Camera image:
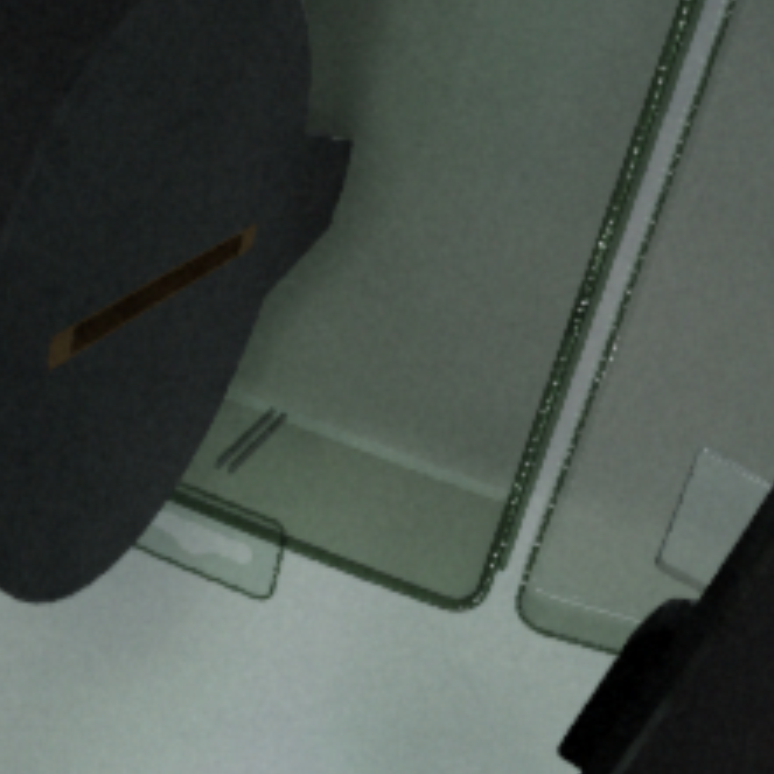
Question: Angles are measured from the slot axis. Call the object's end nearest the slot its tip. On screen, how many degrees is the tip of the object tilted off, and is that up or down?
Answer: 10°, up
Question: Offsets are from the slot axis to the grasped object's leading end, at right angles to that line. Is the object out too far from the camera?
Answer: Yes
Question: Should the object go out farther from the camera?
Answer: No
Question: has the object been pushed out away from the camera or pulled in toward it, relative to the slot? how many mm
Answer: pushed out away from the camera, 32.2 mm
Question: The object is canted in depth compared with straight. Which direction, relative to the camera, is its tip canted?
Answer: Away from the camera
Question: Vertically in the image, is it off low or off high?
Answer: Low
